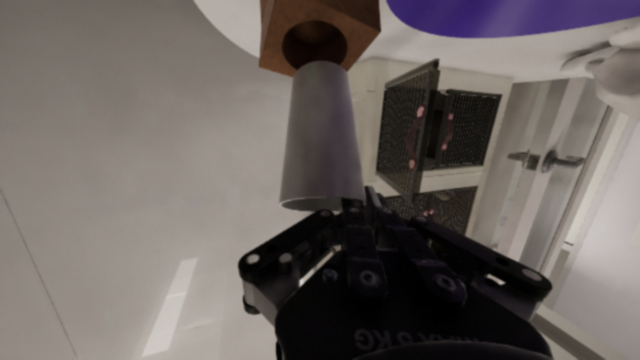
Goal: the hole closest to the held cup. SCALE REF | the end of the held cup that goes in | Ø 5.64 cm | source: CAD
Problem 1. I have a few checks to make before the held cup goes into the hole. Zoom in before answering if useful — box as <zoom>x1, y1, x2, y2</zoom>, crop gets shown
<zoom>190, 0, 460, 270</zoom>
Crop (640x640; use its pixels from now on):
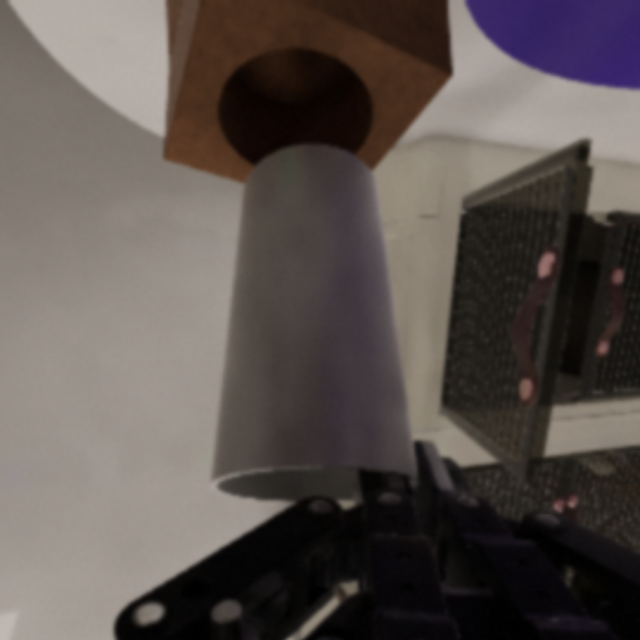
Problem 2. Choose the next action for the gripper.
Swing the held cup's back end 6 degrees away from the viewer, pivoting on its leading end. Move the held cup 5.5 mm to the left and 11.5 mm toward the viewer. Then guide it straight in.
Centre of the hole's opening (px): (295, 121)
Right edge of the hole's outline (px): (372, 122)
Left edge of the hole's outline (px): (218, 121)
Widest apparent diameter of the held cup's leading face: 135 px
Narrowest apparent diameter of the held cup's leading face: 100 px
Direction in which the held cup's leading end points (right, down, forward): [-0.01, -0.96, 0.29]
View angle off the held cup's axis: 48 degrees
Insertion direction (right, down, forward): [0.00, -0.98, 0.19]
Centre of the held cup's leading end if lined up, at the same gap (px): (295, 179)
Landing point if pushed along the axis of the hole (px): (310, 145)
